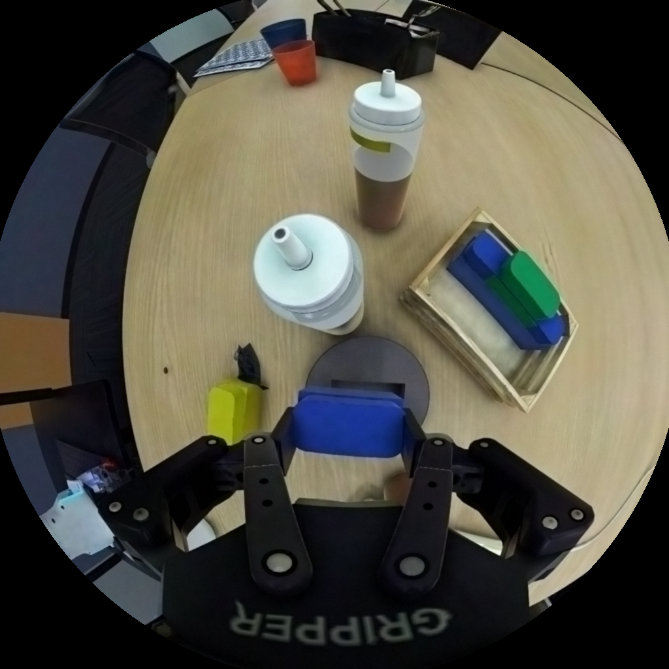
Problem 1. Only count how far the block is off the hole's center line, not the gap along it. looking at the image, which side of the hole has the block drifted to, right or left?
left
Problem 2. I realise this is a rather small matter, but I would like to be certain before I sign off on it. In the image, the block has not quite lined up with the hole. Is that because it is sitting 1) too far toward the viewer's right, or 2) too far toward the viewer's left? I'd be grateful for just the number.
2
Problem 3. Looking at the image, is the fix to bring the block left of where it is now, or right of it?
The fix is to bring it right.
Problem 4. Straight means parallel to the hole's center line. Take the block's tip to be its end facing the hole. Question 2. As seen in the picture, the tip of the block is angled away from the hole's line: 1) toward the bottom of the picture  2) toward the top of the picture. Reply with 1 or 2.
1
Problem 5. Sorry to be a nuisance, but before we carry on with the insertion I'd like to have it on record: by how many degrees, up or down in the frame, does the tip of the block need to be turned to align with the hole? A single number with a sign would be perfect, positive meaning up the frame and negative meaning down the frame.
+5°
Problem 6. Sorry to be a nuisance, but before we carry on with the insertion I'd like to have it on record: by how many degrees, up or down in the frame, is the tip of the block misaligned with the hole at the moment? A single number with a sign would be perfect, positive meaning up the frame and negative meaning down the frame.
-5°
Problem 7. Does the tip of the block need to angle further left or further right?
Further right
